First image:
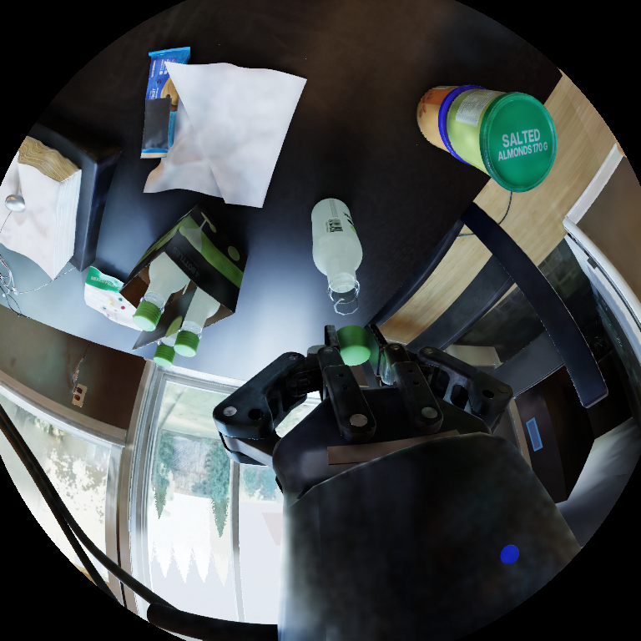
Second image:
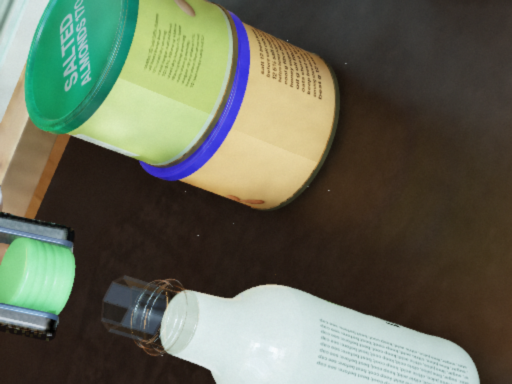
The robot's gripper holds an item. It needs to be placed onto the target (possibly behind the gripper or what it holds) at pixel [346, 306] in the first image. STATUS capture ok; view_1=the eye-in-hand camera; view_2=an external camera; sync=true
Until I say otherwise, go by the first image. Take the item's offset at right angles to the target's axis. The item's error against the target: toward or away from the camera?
Away
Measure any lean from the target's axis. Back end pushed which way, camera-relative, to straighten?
Away from the camera.
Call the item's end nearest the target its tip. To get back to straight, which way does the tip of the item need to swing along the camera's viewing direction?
Toward the camera
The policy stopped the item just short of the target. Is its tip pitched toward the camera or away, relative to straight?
Its tip is pitched away from the camera.
